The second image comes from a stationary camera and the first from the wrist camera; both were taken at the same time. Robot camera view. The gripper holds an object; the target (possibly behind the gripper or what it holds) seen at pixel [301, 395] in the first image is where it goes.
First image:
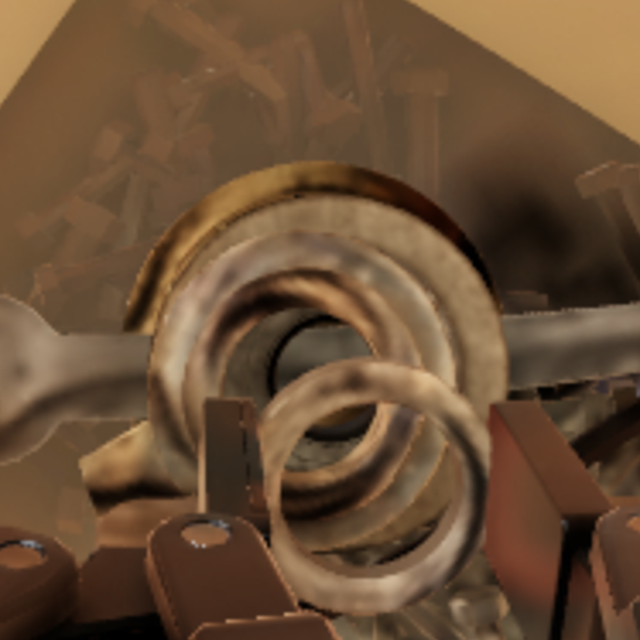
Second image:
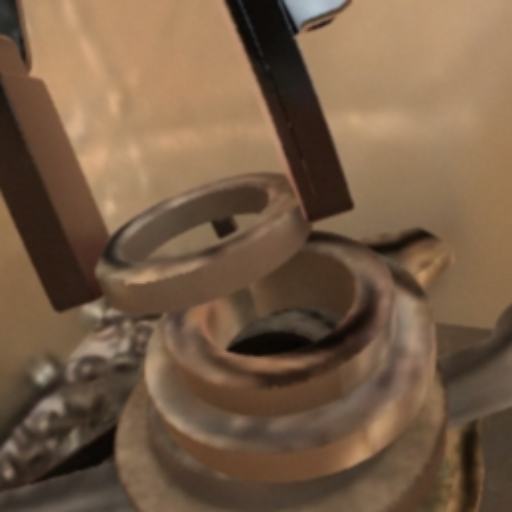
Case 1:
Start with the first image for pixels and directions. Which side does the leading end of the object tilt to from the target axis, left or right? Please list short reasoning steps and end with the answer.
Leading end at (365, 482)
10 mm back along its center line: (377, 501)
If it were straight, that would be at (372, 492)
The difference has a component of 4.9 px right
At about 7.56 px/mm, that's 4.9 / 7.56 = 0.6 mm
Its rear end leans asin(0.6 / 10) = 3° that way, so its leading end points left
Answer: left

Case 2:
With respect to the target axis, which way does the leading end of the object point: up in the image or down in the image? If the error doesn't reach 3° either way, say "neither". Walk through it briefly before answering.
Leading end at (365, 482)
10 mm back along its center line: (377, 501)
If it were straight, that would be at (372, 492)
The difference has a component of 9.6 px down in the image
At about 7.39 px/mm, that's 9.6 / 7.39 = 1.3 mm
Its rear end leans asin(1.3 / 10) = 7° that way, so its leading end points up in the image
Answer: up

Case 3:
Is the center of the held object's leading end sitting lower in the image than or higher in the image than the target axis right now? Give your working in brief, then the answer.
Leading end at (365, 482), target at (301, 395)
Gap along the axis ≈ 3.2 mm
Pushed straight on, it lands at (364, 479)
Its miss has a component of 84.8 px down in the image
Scale that way ≈ 6.93 px/mm
Offset = 84.8 / 6.93 = 12.2 mm
Answer: lower
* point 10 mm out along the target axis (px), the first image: (304, 400)
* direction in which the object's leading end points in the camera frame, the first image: [-0.04, 0.06, 1.00]
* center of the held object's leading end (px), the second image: (206, 250)
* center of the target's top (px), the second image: (276, 292)
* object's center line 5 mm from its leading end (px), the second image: (194, 223)
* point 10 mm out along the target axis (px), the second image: (260, 235)
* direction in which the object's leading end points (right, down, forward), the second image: [0.38, 0.80, 0.47]
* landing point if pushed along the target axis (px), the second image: (211, 266)

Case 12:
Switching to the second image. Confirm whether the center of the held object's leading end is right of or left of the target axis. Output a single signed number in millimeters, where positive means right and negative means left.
-8.4

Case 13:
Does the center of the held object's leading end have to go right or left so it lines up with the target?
right
